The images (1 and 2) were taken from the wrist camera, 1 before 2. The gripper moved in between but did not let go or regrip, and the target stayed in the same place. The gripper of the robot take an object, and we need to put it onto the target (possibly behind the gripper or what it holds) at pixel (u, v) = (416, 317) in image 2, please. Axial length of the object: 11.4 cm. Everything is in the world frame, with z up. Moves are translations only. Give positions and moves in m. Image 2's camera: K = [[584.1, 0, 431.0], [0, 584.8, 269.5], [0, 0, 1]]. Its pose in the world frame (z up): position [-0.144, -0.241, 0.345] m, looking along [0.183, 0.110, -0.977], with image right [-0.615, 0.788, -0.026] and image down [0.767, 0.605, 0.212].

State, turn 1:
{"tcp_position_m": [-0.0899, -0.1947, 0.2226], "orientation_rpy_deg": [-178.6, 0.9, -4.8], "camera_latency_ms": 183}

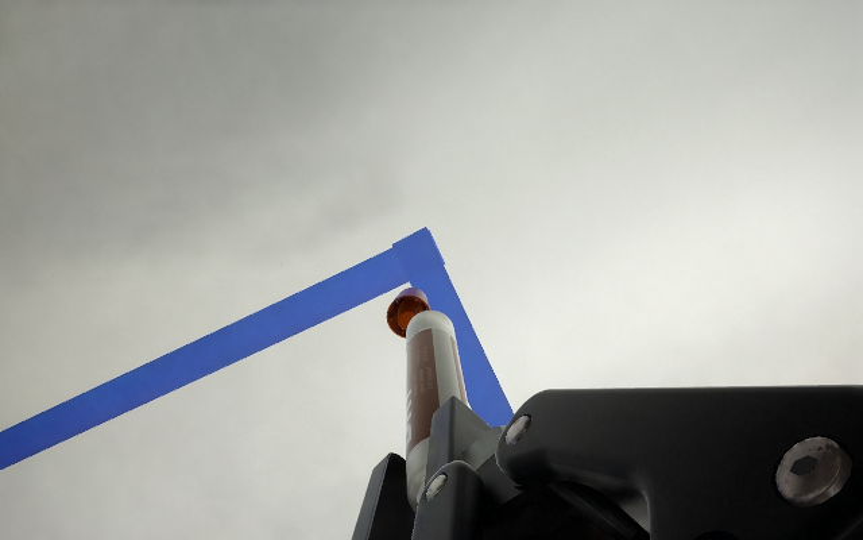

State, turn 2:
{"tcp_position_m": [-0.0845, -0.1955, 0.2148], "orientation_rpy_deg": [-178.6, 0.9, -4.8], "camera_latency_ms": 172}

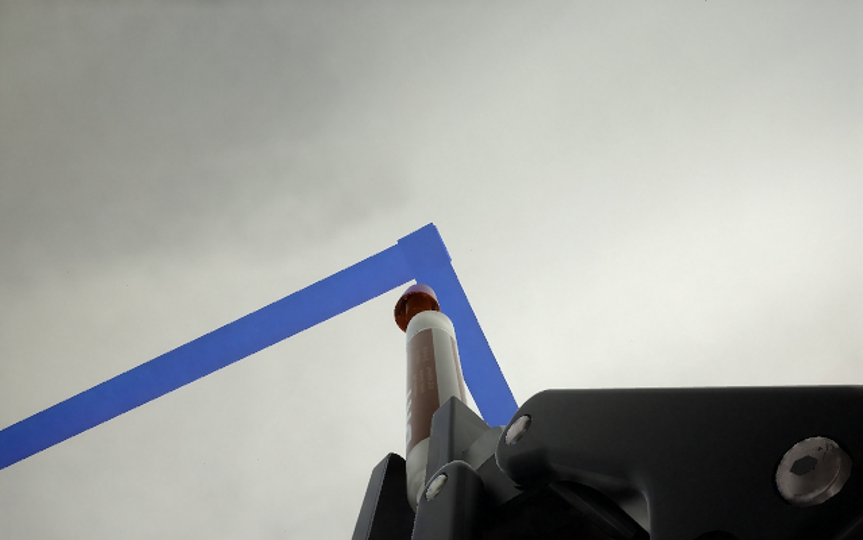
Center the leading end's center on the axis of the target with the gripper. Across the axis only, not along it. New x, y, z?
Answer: [-0.0811, -0.2004, 0.2148]
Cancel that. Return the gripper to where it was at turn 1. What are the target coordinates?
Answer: [-0.0899, -0.1947, 0.2226]
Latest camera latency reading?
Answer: 172 ms
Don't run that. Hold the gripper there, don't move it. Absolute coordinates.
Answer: [-0.0845, -0.1955, 0.2148]
